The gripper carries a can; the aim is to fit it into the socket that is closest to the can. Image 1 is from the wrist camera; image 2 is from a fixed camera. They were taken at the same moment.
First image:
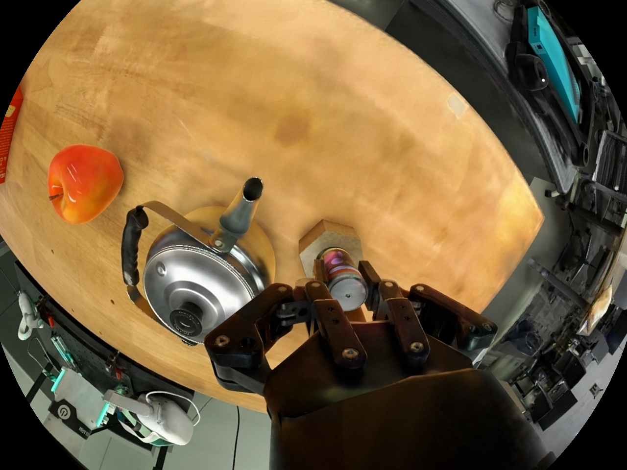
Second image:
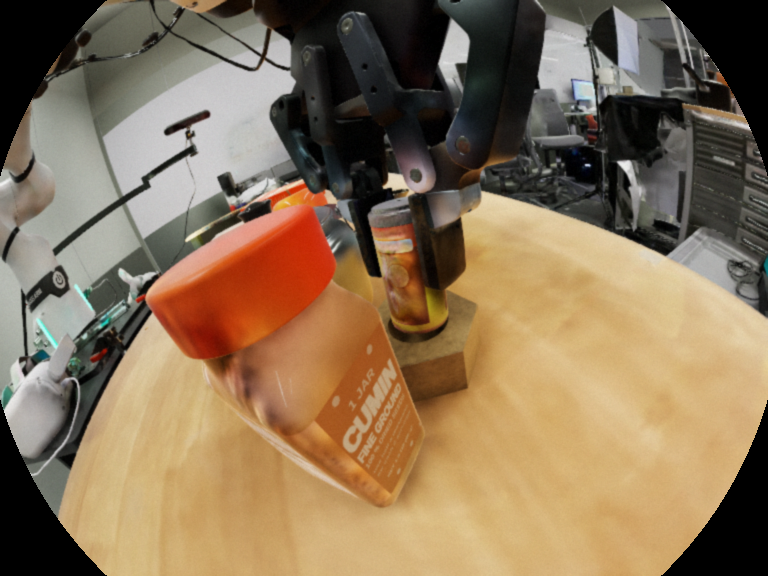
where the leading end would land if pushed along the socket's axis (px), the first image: (334, 261)

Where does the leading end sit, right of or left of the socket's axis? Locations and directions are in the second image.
right

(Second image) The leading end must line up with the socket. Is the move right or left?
left

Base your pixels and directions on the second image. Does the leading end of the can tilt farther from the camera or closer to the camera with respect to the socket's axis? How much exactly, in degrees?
closer, 6°

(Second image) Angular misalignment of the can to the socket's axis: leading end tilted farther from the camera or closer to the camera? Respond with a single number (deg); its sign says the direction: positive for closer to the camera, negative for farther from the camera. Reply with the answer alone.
+6
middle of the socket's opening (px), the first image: (333, 262)
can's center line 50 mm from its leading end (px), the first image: (343, 291)
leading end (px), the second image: (420, 318)
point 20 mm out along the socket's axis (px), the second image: (408, 287)
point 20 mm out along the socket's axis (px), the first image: (336, 274)
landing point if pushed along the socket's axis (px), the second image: (421, 320)
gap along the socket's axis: 1.2 mm

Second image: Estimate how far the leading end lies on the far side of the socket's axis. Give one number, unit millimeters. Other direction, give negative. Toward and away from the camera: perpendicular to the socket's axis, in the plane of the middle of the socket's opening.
-0.4
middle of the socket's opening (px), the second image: (417, 320)

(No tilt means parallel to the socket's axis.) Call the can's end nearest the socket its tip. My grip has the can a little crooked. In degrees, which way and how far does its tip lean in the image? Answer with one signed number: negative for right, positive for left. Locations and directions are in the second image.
3°
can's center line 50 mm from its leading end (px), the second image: (398, 216)
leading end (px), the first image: (335, 262)
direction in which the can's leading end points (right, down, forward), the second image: [0.23, 0.87, 0.43]
